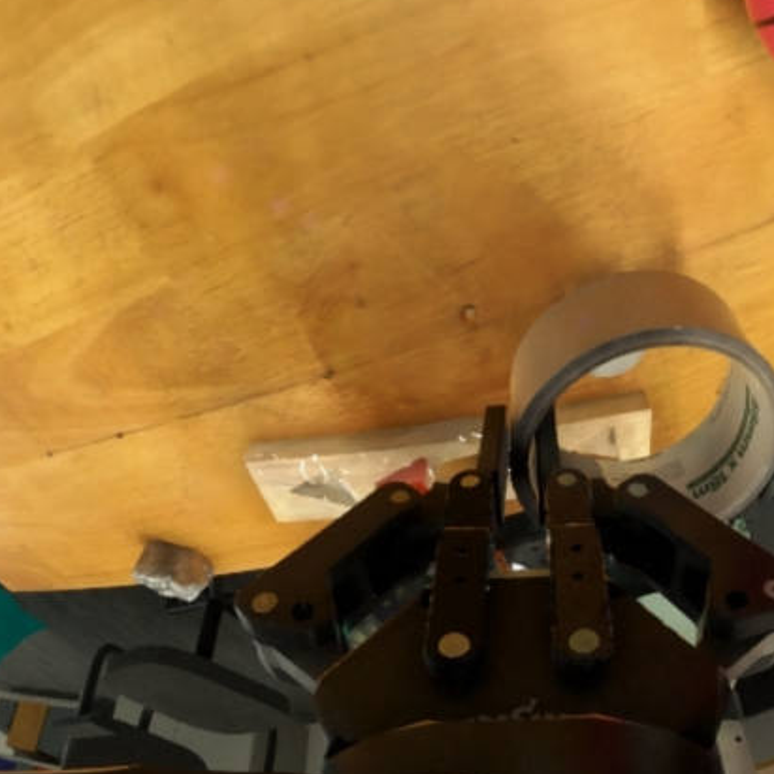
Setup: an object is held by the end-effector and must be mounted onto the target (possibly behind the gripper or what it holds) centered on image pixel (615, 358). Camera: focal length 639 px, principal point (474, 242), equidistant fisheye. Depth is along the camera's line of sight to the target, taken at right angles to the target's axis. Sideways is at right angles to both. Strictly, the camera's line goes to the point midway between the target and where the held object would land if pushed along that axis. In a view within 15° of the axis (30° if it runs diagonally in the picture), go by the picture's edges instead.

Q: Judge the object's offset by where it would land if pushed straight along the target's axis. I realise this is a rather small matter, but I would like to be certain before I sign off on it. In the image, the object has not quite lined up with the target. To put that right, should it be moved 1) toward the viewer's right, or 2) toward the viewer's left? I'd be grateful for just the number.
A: 2
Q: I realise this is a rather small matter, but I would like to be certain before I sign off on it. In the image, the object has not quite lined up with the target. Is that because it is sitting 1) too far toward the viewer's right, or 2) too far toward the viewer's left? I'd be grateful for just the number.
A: 1
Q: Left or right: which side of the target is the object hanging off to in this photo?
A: right
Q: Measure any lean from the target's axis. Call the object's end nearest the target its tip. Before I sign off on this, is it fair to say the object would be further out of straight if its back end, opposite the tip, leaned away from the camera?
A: No
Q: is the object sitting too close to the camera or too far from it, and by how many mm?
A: too close to the camera, 5.6 mm
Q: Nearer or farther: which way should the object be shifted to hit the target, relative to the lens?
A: Farther
